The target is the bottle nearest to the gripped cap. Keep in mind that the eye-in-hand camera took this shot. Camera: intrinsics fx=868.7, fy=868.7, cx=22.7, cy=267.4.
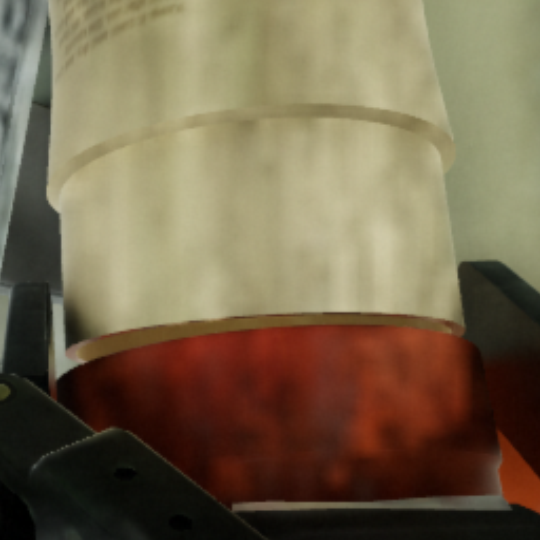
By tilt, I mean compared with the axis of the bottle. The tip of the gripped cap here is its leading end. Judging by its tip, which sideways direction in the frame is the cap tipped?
Left

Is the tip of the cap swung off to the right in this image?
No.

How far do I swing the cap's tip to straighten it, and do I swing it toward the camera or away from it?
5°, toward the camera
